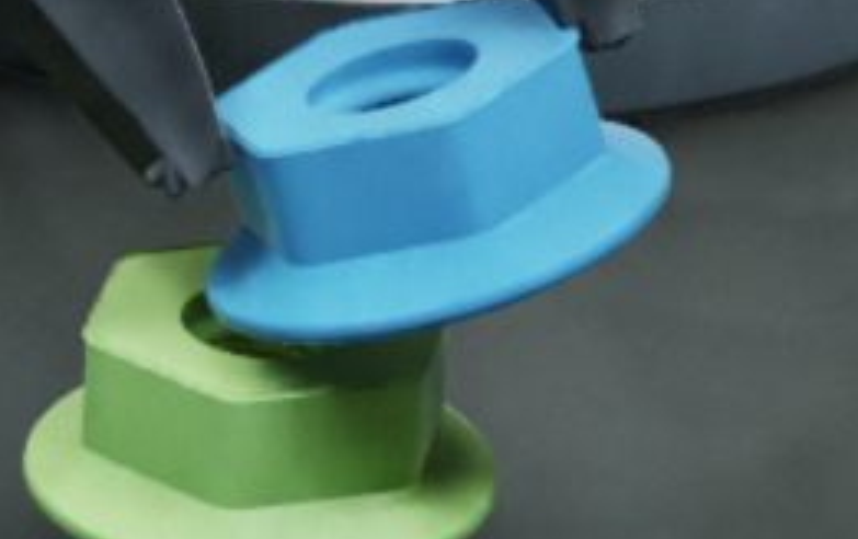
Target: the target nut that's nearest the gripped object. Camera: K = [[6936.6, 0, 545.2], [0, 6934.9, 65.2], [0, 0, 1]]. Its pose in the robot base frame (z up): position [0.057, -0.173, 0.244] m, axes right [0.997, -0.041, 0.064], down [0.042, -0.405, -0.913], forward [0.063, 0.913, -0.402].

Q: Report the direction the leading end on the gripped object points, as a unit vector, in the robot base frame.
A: [0.32, -0.08, -0.94]

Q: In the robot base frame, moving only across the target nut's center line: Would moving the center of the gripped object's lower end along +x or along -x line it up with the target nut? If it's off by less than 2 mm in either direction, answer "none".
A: -x

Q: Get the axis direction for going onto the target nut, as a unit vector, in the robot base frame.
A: [0.00, 0.00, -1.00]

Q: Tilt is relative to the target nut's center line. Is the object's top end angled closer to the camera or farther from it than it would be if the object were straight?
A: It's angled farther from the camera.

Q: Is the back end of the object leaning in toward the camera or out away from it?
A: away

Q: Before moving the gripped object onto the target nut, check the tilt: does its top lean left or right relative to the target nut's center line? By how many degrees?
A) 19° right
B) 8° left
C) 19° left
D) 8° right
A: C

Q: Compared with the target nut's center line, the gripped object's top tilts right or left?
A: left

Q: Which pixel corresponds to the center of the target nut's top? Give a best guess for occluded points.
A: (268, 315)

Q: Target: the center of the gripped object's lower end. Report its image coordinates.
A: (441, 241)

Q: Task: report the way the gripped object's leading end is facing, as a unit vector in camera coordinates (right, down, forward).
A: [0.26, 0.91, 0.32]

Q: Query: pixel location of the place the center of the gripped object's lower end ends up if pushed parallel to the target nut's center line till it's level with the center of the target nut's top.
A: (435, 325)
